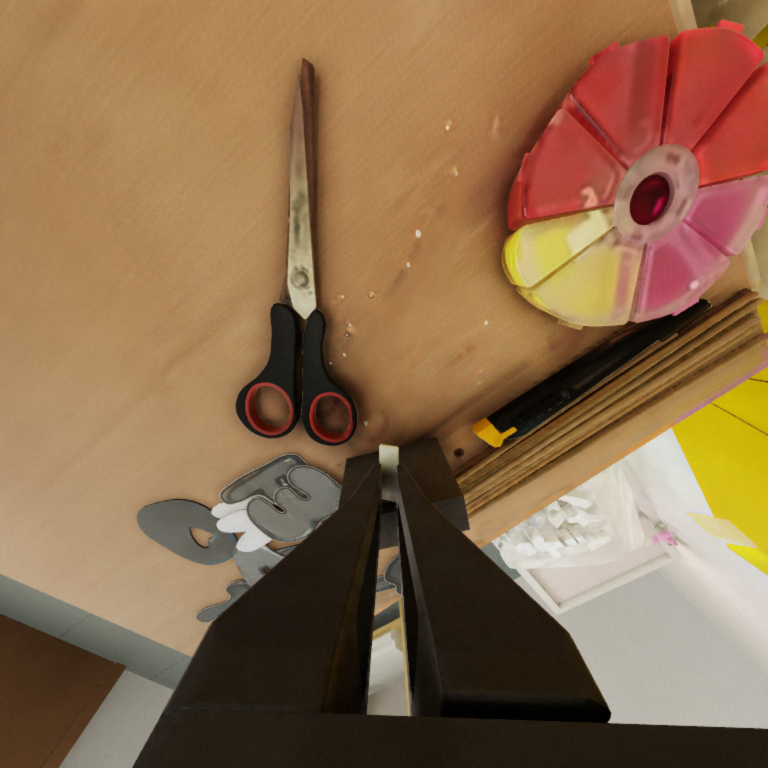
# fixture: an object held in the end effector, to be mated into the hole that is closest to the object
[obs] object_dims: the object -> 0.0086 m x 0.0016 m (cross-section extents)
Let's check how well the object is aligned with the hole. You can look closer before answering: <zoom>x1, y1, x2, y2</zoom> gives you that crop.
<zoom>350, 430, 450, 530</zoom>
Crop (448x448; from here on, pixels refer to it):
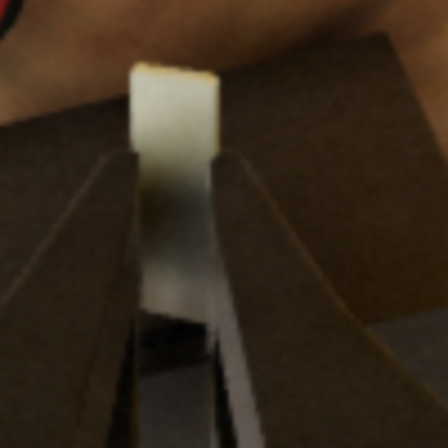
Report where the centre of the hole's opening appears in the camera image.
(174, 333)
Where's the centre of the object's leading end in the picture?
(175, 312)
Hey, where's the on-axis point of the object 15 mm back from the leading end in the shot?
(173, 197)
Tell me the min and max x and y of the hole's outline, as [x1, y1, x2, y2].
[131, 314, 219, 353]
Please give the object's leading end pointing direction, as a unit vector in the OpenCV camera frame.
[0.02, 0.93, 0.35]
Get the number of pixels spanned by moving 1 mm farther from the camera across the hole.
7.6
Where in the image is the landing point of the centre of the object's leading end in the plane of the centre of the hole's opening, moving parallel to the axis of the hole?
(181, 331)
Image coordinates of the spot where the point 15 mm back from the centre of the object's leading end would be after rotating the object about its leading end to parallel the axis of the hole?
(139, 199)
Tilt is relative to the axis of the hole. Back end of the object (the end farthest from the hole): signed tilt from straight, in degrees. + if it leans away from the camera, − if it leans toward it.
-4.0°
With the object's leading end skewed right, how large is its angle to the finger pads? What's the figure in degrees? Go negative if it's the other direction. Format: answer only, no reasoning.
0.6
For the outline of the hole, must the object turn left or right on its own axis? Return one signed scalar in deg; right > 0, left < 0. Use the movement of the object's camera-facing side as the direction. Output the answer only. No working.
20.3
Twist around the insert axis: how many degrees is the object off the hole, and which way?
20.3°, clockwise
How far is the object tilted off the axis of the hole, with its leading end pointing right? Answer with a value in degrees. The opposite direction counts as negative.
-12.8
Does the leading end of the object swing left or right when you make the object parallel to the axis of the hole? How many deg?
12.8° right
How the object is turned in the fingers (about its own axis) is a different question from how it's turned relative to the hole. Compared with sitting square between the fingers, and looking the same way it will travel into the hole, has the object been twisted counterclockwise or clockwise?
clockwise
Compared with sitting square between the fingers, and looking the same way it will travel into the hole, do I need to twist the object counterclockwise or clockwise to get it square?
counterclockwise
